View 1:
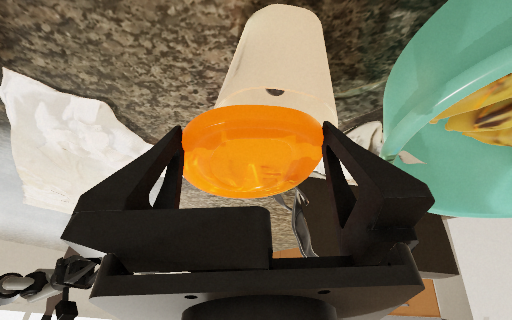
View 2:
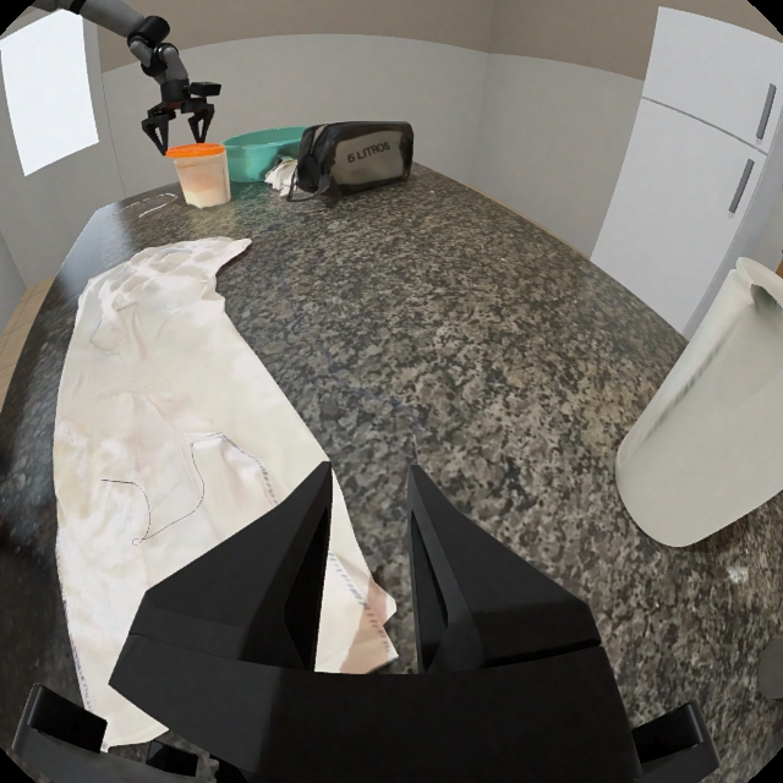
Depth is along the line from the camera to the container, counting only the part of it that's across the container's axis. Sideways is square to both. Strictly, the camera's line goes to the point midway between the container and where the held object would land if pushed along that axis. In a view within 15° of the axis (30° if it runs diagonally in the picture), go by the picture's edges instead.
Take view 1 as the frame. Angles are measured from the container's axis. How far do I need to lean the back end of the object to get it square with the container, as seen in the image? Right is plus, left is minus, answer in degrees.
-7.3°

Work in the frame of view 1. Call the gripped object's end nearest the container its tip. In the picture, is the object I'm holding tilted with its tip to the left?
Yes

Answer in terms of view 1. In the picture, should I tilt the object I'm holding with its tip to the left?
No

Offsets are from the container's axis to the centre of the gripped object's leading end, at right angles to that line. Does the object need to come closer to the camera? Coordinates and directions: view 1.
Yes.

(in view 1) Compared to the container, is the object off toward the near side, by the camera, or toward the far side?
Toward the far side, 4.3 mm.

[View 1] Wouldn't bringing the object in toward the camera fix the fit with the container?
Yes

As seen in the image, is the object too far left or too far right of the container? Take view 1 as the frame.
Too far left

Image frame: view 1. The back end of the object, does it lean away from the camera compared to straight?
Yes
